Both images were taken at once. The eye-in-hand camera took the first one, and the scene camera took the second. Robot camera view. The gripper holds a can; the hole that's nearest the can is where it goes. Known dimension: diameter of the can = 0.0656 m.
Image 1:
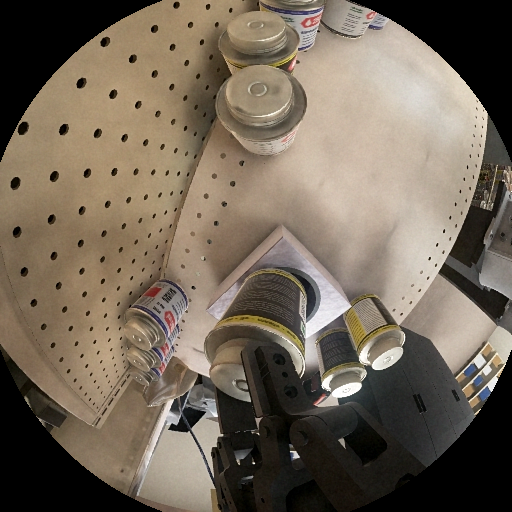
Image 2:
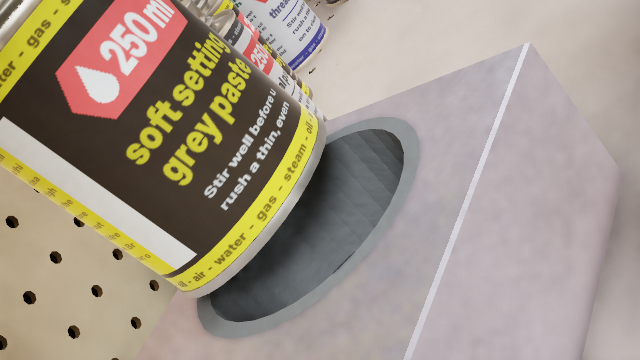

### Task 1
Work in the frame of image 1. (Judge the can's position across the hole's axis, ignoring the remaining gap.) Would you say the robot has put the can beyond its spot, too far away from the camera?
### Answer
No
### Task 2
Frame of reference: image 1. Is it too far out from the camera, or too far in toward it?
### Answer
Too far in toward the camera, 11 mm.
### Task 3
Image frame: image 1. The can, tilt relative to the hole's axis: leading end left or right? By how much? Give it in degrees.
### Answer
8 degrees right
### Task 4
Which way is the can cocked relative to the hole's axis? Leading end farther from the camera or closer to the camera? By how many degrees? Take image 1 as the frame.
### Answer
4 degrees farther
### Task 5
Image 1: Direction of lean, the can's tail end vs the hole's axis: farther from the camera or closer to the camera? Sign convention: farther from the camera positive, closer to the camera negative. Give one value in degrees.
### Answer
-4
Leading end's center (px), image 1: (272, 299)
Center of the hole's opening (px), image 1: (281, 302)
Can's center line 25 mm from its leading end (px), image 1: (267, 314)
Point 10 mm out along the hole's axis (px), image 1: (281, 308)
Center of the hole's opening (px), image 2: (302, 219)
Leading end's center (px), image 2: (252, 204)
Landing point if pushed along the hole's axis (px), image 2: (272, 224)
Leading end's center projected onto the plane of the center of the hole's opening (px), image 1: (272, 294)
